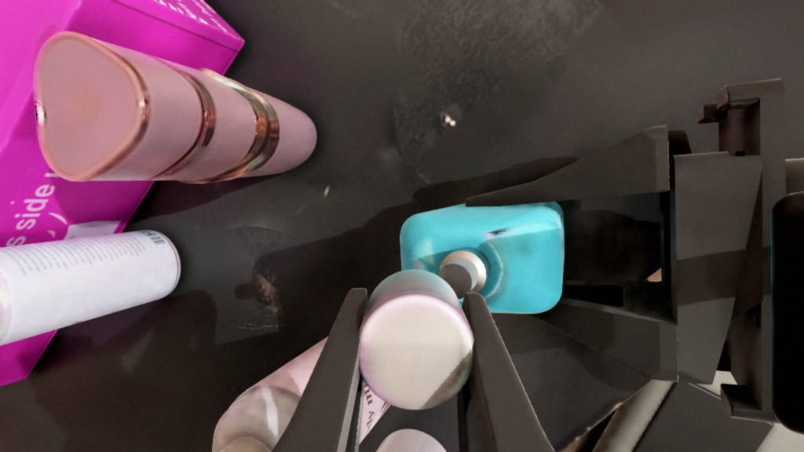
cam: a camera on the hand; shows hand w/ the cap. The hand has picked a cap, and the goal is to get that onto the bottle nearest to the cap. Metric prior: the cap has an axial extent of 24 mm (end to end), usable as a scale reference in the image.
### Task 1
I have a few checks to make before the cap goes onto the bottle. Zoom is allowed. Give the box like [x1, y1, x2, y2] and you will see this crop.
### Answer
[320, 200, 510, 390]
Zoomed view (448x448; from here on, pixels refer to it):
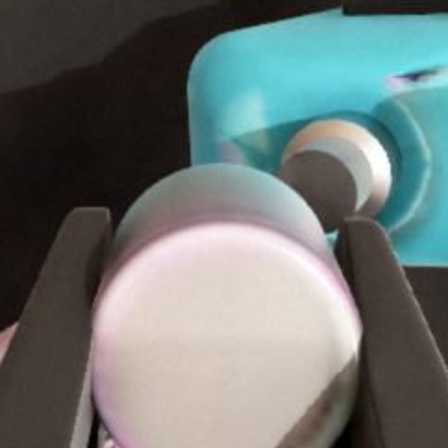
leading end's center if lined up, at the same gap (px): (253, 248)
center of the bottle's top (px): (314, 193)
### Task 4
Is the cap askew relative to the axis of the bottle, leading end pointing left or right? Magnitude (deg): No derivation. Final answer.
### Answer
left, 18°
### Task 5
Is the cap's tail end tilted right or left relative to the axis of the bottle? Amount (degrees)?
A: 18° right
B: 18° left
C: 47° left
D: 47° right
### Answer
A
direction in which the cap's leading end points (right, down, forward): [0.01, -0.09, 1.00]
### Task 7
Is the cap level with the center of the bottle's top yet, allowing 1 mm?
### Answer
no
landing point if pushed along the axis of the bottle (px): (286, 214)
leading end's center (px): (220, 273)
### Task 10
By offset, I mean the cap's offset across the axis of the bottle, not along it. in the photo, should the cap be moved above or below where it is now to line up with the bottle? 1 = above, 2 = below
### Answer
1
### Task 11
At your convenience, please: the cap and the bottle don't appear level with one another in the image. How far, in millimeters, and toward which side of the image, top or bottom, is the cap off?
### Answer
Toward the bottom, 2.8 mm
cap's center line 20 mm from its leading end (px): (223, 344)
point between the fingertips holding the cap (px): (221, 243)
